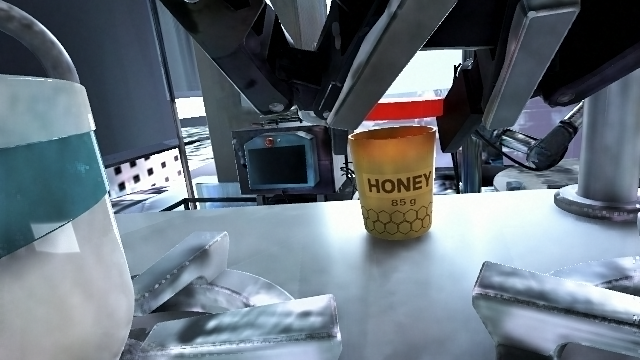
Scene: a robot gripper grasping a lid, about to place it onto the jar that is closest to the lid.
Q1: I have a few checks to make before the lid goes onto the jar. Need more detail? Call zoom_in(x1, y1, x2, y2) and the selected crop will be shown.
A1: zoom_in(310, 20, 490, 200)
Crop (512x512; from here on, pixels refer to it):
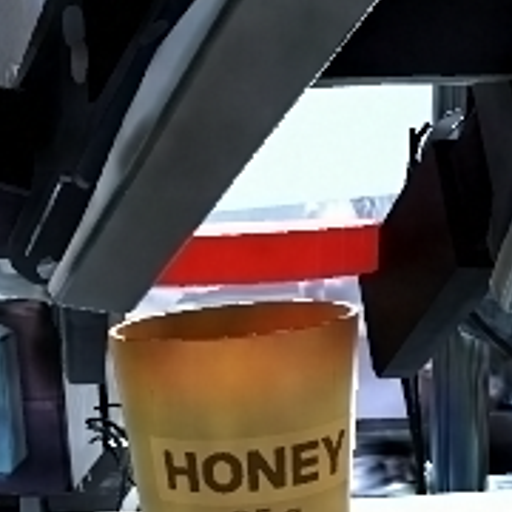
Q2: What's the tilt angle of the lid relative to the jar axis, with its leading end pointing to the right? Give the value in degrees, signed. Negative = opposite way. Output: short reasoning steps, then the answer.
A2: Leading end at [227, 272]
10 mm back along its center line: [227, 213]
If it were straight, that would be at [224, 214]
The difference has a component of 3.5 px to the right
At about 5.96 px/mm, that's 3.5 / 5.96 = 0.6 mm
Its back end leans asin(0.6 / 10) = 3° that way, so its leading end points to the left
Answer: -3
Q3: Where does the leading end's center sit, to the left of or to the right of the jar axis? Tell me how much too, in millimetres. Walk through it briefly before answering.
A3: Leading end at [227, 272], jar at [230, 317]
Gap along the axis ≈ 8.8 mm
Pushed straight on, it lands at [231, 323]
Its miss has a component of 0.6 px to the right
Scale that way ≈ 5.68 px/mm
Offset = 0.6 / 5.68 = 0.1 mm
Answer: 0.1 mm right
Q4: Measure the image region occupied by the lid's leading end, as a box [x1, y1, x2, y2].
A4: [83, 261, 379, 287]
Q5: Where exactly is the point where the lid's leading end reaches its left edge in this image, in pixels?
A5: [84, 278]
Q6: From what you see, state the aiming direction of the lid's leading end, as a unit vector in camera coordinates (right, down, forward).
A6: [0.05, 0.97, 0.25]
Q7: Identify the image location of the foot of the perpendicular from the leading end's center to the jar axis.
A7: [227, 269]
